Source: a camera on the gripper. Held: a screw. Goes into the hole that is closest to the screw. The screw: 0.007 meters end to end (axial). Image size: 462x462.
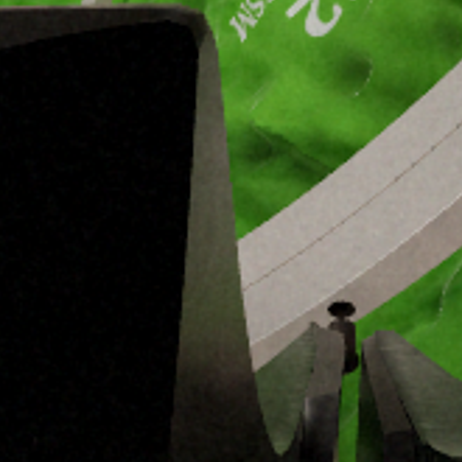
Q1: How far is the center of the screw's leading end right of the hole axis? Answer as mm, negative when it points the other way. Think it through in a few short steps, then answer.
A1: Leading end at (341, 327), hole at (341, 309)
Gap along the axis ≈ 8.4 mm
Pushed straight in, it lands at (340, 284)
Its miss has a component of 0.4 px left
Scale that way ≈ 6.37 px/mm
Offset = 0.4 / 6.37 = 0.1 mm
So: -0.1

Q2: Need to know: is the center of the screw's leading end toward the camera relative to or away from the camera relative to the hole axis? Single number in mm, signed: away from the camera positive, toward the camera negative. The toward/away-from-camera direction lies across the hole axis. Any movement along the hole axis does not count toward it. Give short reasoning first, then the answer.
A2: Leading end at (341, 327), hole at (341, 309)
Gap along the axis ≈ 8.4 mm
Pushed straight in, it lands at (340, 284)
Its miss has a component of 25.0 px toward the camera
Scale that way ≈ 4.1 px/mm
Offset = 25.0 / 4.1 = 6.1 mm
So: -6.1

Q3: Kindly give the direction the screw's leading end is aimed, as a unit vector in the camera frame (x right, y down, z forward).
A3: [0.02, -0.75, 0.66]

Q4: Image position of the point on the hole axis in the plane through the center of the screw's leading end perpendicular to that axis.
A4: (342, 352)
